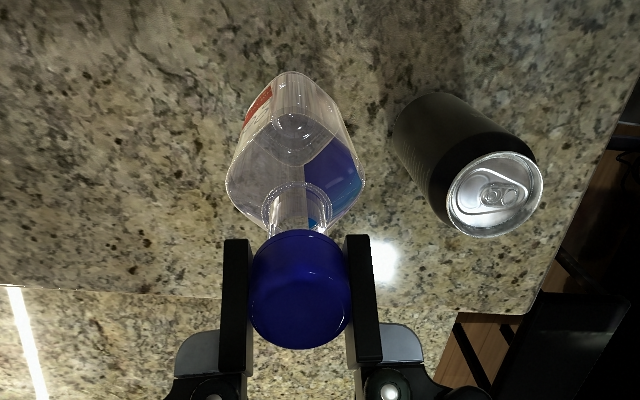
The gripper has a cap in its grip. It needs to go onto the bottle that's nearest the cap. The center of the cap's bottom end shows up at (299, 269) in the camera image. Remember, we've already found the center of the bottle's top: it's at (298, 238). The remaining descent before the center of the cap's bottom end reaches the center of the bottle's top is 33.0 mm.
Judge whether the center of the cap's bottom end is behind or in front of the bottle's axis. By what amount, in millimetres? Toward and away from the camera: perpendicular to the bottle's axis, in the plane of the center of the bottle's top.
in front, 9.4 mm
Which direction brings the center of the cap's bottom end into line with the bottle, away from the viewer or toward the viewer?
away
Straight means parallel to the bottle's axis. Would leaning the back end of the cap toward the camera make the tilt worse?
Yes
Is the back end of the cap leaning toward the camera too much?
Yes
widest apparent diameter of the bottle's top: 61 px
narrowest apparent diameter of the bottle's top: 51 px
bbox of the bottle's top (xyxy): [267, 211, 328, 263]
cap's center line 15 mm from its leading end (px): (300, 298)
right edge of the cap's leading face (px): (346, 267)
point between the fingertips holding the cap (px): (299, 246)
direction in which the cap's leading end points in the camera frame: [-0.07, -0.43, 0.90]
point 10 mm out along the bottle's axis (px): (298, 252)
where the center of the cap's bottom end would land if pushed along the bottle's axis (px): (297, 218)
